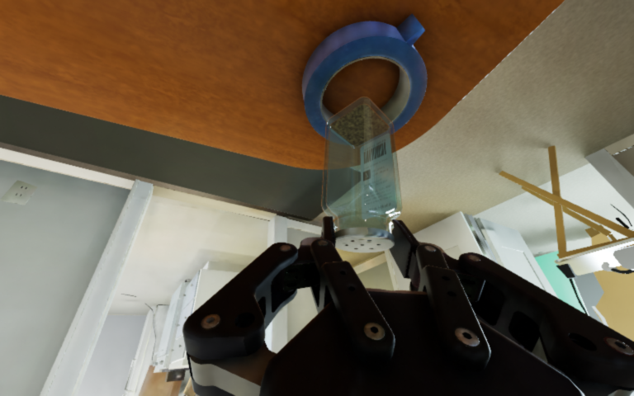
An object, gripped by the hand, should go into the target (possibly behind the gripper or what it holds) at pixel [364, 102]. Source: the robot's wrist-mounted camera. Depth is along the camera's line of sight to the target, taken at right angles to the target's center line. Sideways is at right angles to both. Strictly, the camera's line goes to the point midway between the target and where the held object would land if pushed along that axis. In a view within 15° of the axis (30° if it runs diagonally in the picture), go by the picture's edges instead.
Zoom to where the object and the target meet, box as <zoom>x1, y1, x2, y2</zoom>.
<zoom>250, 30, 540, 320</zoom>
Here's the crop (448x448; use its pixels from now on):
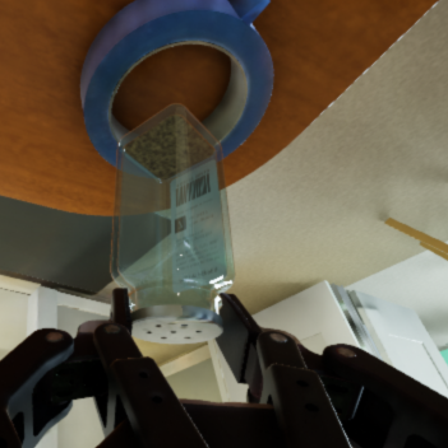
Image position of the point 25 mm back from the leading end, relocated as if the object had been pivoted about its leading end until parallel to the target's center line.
(177, 174)
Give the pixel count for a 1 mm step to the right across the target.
1.8
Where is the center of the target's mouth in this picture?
(176, 111)
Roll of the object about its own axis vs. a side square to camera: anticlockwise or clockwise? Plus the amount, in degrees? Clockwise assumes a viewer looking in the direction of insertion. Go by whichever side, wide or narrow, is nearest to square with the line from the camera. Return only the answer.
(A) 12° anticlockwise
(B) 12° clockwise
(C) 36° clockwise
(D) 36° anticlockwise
D
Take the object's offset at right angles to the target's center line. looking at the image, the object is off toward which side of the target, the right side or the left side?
the left side
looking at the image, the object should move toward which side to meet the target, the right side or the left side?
the right side
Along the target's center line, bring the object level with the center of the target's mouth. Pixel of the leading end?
(160, 113)
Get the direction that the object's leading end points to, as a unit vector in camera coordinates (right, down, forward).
[0.06, -0.89, 0.45]
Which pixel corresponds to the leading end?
(168, 142)
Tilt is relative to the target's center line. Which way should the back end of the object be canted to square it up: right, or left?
It should be canted right.
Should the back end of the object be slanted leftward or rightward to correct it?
It should be slanted rightward.
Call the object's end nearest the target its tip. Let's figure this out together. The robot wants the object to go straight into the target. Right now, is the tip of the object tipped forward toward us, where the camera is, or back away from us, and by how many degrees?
Forward toward us, 3 degrees.
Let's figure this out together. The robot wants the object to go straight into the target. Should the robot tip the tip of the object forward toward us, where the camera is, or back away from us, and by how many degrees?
Back away from us, 3 degrees.
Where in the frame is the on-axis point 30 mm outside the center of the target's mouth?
(187, 145)
